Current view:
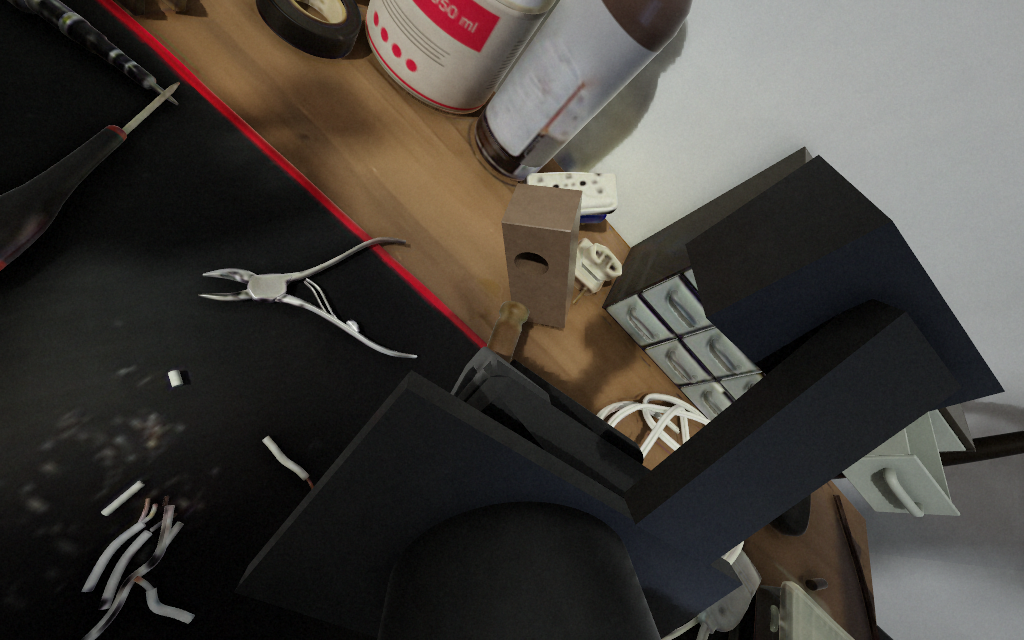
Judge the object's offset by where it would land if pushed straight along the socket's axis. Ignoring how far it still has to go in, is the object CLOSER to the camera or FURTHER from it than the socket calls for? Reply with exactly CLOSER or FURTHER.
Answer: CLOSER
